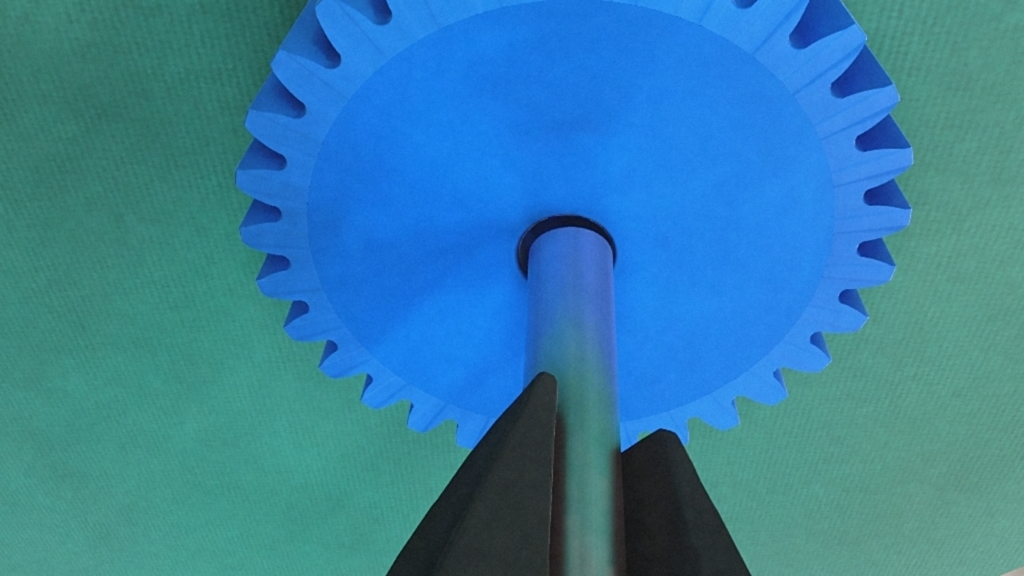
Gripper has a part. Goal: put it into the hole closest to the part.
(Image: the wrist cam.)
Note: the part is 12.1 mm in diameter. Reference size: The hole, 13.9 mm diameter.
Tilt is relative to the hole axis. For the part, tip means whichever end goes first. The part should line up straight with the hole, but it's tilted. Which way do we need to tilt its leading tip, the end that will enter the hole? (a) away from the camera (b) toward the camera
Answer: a

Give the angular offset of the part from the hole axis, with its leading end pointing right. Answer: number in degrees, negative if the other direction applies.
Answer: +1

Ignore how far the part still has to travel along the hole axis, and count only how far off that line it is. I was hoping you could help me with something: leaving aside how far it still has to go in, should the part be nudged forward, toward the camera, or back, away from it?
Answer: back

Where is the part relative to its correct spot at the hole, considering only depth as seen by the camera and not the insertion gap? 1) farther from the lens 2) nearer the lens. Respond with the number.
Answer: 2

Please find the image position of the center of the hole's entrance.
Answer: (565, 256)

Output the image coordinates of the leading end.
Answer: (570, 254)

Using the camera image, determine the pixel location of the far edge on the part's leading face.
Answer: (570, 282)

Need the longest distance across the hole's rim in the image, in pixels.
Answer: 94

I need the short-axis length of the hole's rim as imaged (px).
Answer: 74

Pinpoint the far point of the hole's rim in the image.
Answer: (566, 292)

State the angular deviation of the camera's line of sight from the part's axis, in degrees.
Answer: 47

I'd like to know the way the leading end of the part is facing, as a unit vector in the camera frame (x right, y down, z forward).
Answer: [0.05, -0.76, 0.65]

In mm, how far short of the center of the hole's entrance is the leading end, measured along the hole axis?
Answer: 2 mm

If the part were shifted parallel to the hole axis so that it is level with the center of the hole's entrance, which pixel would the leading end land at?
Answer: (570, 246)
